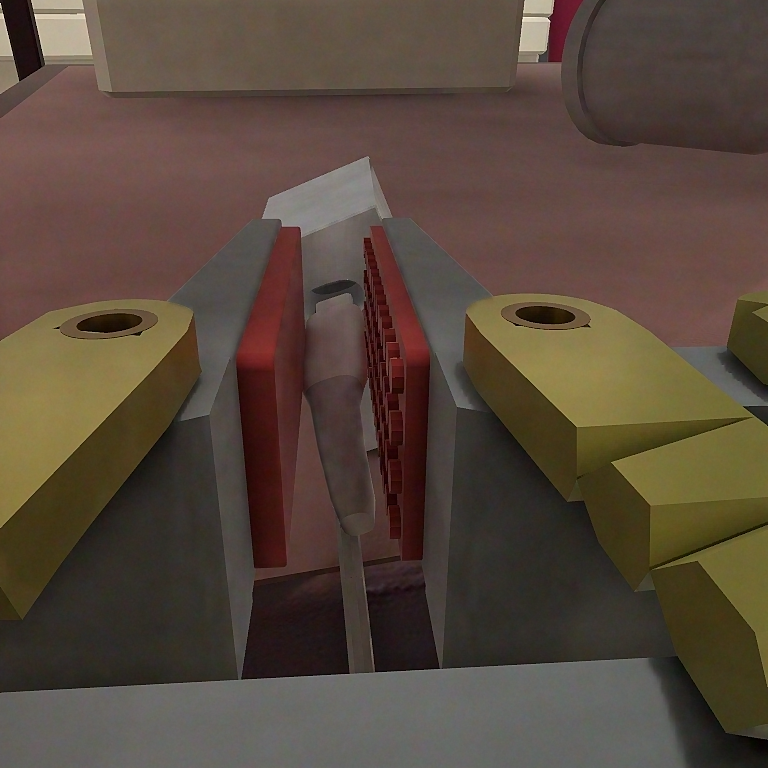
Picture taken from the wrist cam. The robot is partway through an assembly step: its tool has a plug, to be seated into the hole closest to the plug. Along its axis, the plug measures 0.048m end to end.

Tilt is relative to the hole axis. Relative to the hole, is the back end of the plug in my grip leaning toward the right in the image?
Yes
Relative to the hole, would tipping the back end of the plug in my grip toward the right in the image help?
No
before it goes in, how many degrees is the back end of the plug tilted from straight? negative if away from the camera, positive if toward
-5°
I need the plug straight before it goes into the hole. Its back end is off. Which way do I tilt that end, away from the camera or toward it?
Toward the camera.
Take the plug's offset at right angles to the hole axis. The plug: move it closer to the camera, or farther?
Farther
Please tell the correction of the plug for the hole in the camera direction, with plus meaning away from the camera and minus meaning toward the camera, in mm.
+5.6 mm
